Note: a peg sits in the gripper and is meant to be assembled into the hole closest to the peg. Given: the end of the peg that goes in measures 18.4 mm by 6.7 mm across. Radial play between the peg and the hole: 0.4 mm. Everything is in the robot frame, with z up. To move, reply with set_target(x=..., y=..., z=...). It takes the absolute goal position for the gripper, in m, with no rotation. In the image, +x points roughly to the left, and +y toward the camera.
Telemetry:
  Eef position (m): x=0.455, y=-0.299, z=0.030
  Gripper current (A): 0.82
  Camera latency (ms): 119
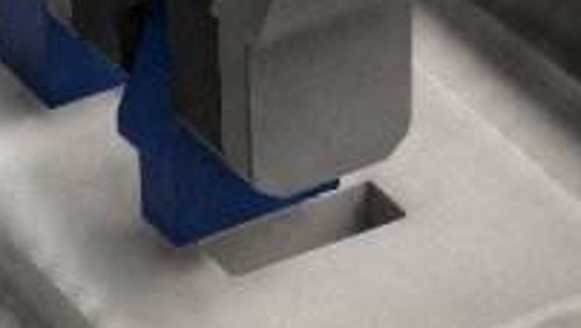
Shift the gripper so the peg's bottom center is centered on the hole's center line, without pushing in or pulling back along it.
set_target(x=0.450, y=-0.297, z=0.030)
